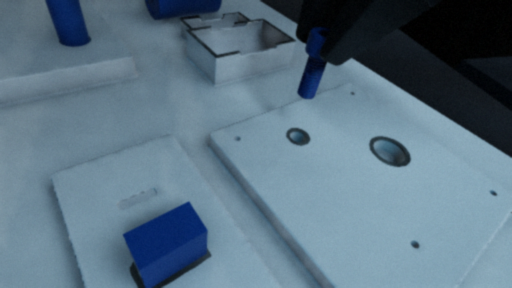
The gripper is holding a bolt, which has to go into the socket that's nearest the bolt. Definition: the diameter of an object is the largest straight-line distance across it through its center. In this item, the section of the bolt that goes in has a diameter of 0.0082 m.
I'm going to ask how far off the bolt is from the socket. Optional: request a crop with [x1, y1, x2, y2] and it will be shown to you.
[250, 0, 410, 160]
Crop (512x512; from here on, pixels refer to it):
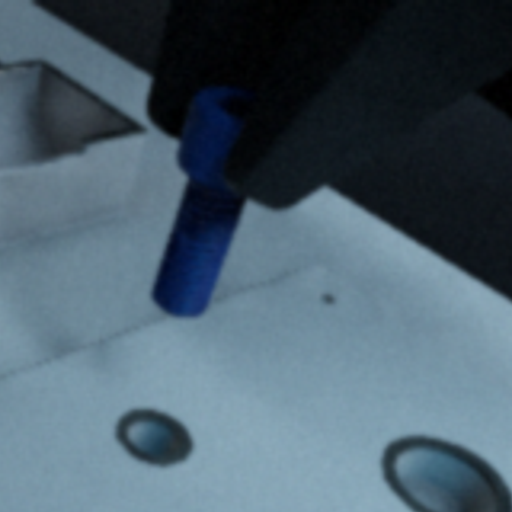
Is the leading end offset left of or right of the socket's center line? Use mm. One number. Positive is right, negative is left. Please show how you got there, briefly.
Leading end at [178, 302], socket at [154, 436]
Gap along the axis ≈ 25.0 mm
Pushed straight in, it lands at [137, 429]
Its miss has a component of 18.6 px left
Scale that way ≈ 6.24 px/mm
Offset = 18.6 / 6.24 = 3.0 mm
Final answer: -3.0
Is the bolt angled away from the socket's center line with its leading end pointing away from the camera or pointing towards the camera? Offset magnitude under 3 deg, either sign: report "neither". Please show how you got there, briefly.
If it were straight, the bolt would be seen about 58° from end-on
It's seen about 58° from end-on
Its back end leans 58 - 58 = 0°
Final answer: neither
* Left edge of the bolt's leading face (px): [150, 293]
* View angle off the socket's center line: 49 deg
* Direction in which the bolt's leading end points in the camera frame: [-0.16, 0.70, 0.70]
